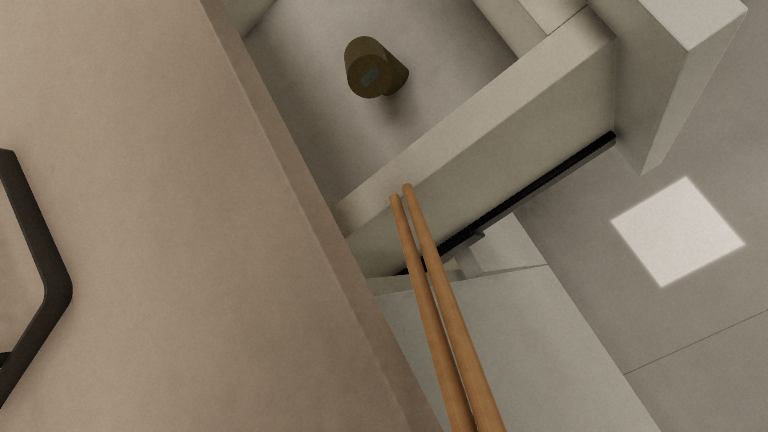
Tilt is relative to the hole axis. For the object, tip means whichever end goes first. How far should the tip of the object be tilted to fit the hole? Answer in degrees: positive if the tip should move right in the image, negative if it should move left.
+2°
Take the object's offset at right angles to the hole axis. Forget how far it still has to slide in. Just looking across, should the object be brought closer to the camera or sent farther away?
closer
